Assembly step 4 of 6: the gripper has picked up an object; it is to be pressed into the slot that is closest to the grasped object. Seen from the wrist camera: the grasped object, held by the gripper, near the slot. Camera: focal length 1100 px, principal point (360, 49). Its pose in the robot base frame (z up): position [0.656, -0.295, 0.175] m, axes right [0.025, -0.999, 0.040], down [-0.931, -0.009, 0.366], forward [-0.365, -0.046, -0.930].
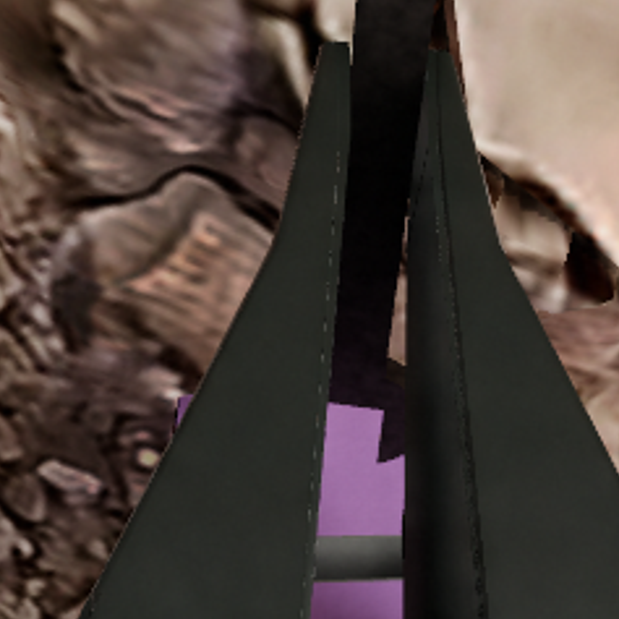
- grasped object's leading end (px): (346, 448)
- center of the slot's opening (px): (329, 558)
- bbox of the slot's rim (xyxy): [245, 536, 414, 581]
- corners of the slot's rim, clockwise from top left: (247, 540), (409, 536), (414, 577), (245, 581)
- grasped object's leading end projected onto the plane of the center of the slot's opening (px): (343, 558)
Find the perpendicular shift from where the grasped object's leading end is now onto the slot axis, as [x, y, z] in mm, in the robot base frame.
[0.0, 2.4, 0.1]
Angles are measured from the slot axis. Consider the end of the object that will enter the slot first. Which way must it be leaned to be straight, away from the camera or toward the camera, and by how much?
Toward the camera, 13°
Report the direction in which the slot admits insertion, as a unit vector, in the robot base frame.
[-1.00, 0.00, 0.00]
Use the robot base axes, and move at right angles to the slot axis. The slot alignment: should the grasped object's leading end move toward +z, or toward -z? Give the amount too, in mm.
+z, 0.1 mm
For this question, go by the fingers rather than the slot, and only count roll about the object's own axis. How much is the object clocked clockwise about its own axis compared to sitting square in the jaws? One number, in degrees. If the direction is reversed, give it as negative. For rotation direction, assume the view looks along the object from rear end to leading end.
7
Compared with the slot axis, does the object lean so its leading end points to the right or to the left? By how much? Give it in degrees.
left, 3°
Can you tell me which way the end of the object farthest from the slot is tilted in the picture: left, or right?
Right
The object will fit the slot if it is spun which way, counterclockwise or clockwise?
counterclockwise
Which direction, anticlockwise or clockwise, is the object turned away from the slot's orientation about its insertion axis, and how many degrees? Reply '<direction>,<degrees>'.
clockwise,8
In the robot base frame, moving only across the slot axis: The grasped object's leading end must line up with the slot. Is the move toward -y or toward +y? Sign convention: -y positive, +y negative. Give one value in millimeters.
-2.4
